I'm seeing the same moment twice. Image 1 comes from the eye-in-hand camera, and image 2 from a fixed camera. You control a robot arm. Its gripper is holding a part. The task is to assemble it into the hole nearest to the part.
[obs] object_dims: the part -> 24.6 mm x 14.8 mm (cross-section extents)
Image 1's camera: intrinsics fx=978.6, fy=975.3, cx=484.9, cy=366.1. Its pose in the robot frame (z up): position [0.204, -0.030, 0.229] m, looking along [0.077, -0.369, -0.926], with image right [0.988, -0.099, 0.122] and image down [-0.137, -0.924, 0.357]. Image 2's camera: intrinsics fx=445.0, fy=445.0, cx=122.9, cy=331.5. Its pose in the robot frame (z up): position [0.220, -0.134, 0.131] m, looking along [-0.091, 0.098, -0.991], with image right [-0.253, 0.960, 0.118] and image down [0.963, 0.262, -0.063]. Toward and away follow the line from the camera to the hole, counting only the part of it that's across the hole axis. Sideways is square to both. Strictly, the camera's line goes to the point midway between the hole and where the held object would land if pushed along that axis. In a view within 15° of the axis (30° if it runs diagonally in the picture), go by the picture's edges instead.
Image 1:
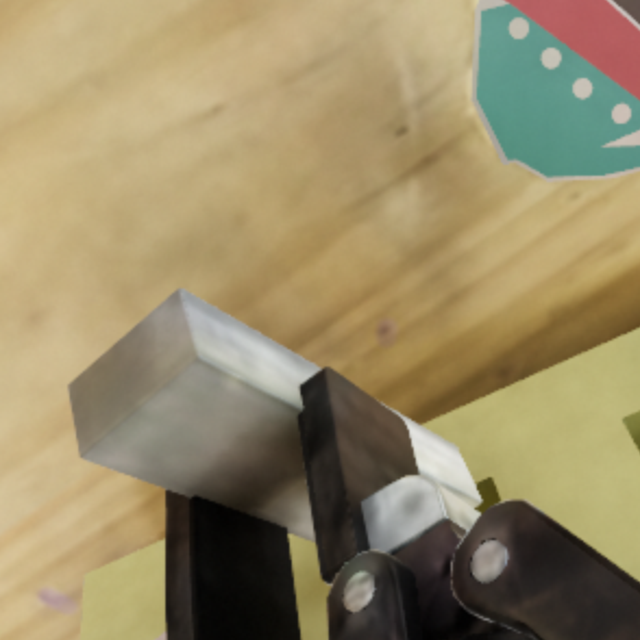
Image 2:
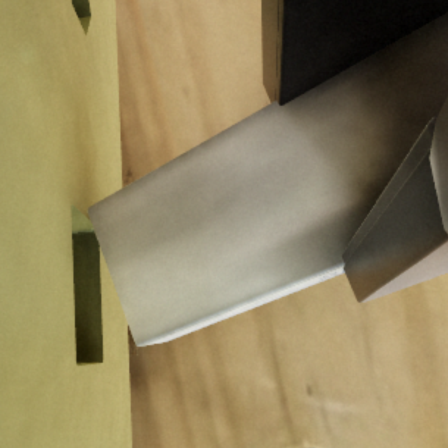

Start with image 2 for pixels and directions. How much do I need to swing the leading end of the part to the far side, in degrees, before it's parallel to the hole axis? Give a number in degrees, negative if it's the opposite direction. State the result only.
-10

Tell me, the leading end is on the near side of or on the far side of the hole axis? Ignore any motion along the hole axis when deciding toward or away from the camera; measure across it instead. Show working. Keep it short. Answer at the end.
Image 2: leading end at (128, 279), hole at (88, 290)
Image 1: leading end at (424, 507), hole at (444, 529)
Let g be the gap along the axis, d the offset away from image 2's camera, and s the offset downward in image 2
s ≈ -1.4 mm
In image 2 it looks 7.0 mm out along the axis: 0.96 g + 0.29 d = 7.0
In image 1 it looks 5.8 mm out along the axis: 0.66 g + 0.75 d - 0.03 s = 5.8
Solving: g = 6.8 mm, d = 1.7 mm
Final answer: far side

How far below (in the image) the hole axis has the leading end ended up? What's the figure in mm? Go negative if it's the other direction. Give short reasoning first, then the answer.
Leading end at (128, 279), hole at (88, 290)
Gap along the axis ≈ 6.8 mm
Pushed straight in, it lands at (91, 282)
Its miss has a component of 7.7 px toward the top of the picture
Scale that way ≈ 5.64 px/mm
Offset = 7.7 / 5.64 = 1.4 mm
Final answer: -1.4

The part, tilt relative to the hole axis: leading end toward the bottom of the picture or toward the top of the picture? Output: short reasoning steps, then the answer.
Leading end at (128, 279)
30 mm back along its center line: (298, 199)
If it were straight, that would be at (309, 266)
The difference has a component of 65.0 px toward the top of the picture
At about 6.52 px/mm, that's 65.0 / 6.52 = 10.0 mm
Its rear end leans asin(10.0 / 30) = 19° that way, so its leading end points toward the bottom of the picture
Final answer: down

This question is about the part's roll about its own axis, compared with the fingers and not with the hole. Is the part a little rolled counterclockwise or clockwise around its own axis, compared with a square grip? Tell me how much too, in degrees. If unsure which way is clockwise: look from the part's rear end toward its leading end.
4° counterclockwise

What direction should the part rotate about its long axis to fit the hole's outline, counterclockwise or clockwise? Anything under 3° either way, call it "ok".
ok

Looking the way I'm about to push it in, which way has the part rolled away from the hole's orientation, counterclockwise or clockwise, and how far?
Counterclockwise, 2°.
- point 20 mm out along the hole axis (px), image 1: (408, 470)
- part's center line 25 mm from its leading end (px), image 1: (347, 472)
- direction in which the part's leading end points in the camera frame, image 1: [0.51, 0.37, 0.77]
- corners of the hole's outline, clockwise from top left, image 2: (70, 202), (98, 229), (103, 362), (76, 366)
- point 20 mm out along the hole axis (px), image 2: (203, 282)
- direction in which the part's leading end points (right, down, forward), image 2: [-0.85, 0.35, 0.40]
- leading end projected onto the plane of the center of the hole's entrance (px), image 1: (435, 526)
